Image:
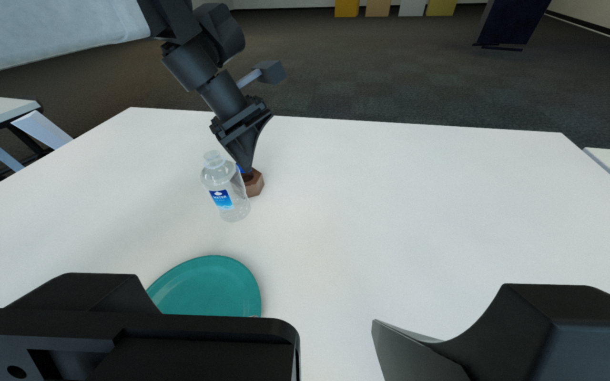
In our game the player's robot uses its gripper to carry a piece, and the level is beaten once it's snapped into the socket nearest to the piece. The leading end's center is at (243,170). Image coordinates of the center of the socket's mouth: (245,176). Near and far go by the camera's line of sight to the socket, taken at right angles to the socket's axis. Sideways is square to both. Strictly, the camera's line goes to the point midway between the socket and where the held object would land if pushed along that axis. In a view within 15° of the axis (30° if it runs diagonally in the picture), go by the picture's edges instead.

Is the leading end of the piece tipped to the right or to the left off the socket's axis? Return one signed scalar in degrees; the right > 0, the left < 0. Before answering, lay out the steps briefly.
Leading end at (243,170)
10 mm back along its center line: (243,165)
If it were straight, that would be at (242,166)
The difference has a component of 1.1 px to the right
At about 0.53 px/mm, that's 1.1 / 0.53 = 2.1 mm
Its upper end leans asin(2.1 / 10) = 12° that way, so its leading end points to the left
So: -12

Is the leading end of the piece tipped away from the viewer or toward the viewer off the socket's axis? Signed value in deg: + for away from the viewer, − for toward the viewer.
-15

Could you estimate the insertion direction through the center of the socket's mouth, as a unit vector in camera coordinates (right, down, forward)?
[0.05, 0.70, 0.71]

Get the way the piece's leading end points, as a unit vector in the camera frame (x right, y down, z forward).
[-0.06, 0.89, 0.45]

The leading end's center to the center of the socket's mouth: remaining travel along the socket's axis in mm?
Can't tell exactly from this far: probably 0 to 33 mm. A closer look would help.

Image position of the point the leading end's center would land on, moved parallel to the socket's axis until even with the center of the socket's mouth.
(245,175)
